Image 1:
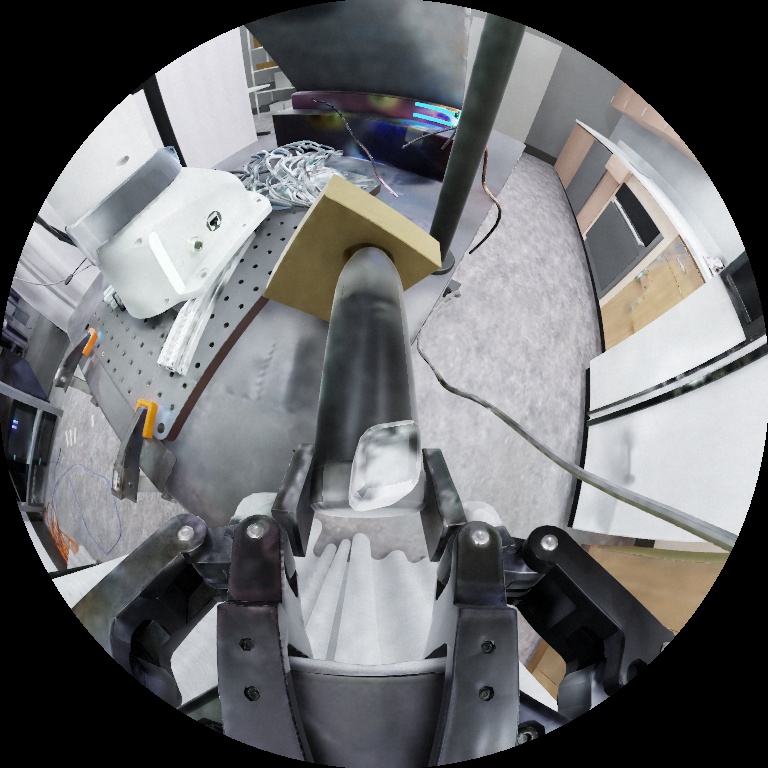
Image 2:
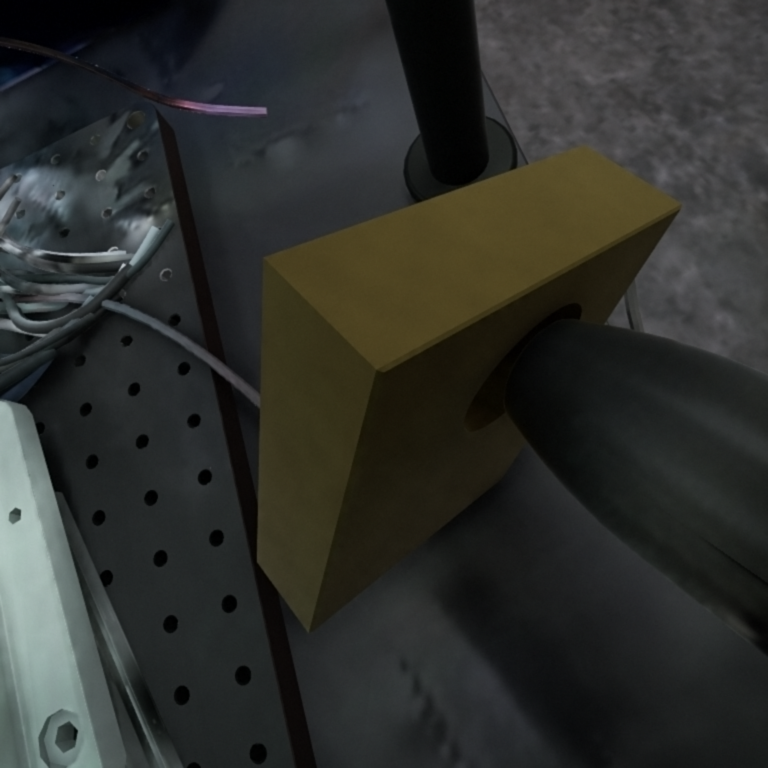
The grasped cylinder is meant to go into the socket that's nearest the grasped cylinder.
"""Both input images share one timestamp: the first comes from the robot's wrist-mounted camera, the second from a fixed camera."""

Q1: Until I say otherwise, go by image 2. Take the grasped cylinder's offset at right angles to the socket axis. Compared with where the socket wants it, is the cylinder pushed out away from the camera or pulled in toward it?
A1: Pulled in
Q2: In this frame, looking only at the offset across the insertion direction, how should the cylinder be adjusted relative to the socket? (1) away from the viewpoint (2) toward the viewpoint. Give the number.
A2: 1
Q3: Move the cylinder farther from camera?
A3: Yes
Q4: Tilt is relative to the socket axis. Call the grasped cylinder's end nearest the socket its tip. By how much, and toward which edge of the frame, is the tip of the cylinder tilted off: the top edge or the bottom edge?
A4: 7° toward the bottom edge
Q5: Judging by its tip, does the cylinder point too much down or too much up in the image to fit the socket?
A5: down
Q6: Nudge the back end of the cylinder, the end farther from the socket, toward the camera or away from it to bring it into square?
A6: Away from it
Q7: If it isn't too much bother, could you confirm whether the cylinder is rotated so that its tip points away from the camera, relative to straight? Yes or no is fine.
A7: Yes
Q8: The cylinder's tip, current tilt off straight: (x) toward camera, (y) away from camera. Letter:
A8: y
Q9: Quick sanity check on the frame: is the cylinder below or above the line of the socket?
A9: Above
